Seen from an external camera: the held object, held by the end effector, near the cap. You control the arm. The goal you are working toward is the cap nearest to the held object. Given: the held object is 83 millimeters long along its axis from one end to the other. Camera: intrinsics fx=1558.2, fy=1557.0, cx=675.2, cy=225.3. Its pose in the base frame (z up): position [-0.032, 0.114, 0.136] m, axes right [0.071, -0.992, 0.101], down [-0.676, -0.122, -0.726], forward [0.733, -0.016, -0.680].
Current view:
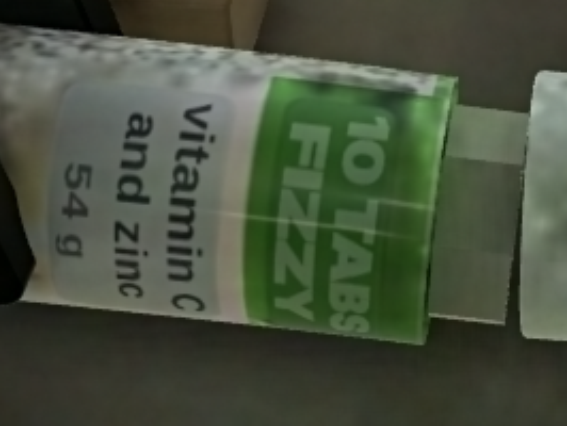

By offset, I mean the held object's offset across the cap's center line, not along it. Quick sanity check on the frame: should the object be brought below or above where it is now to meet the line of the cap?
Above
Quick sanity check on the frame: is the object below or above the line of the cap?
Below
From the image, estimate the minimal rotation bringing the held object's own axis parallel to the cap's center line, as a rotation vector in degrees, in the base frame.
[-5, 0, 0]
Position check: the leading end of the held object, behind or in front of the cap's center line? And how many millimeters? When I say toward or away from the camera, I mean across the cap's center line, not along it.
Hard to tell from this view: somewhere between 5.0 mm in front and 13.0 mm behind. A closer look or another angle would help.
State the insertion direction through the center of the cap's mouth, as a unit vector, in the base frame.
[0.07, -1.00, 0.04]
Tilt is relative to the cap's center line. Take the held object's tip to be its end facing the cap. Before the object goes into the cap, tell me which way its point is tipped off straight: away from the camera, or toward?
Away
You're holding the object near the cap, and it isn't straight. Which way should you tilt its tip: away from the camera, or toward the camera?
toward
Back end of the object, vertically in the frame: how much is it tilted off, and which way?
4°, up
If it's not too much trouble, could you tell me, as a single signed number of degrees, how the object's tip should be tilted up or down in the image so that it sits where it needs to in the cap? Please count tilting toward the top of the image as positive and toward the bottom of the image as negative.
+4°
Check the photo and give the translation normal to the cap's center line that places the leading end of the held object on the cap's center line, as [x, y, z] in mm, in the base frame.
[0.3, 0.1, 2.3]
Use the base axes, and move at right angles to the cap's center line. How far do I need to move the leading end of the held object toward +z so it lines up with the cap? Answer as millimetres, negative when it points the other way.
2.3
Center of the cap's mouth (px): (531, 204)
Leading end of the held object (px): (517, 221)
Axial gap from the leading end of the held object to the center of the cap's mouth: 1.5 mm
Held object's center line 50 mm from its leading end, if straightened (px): (49, 197)
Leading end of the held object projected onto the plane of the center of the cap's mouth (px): (531, 222)
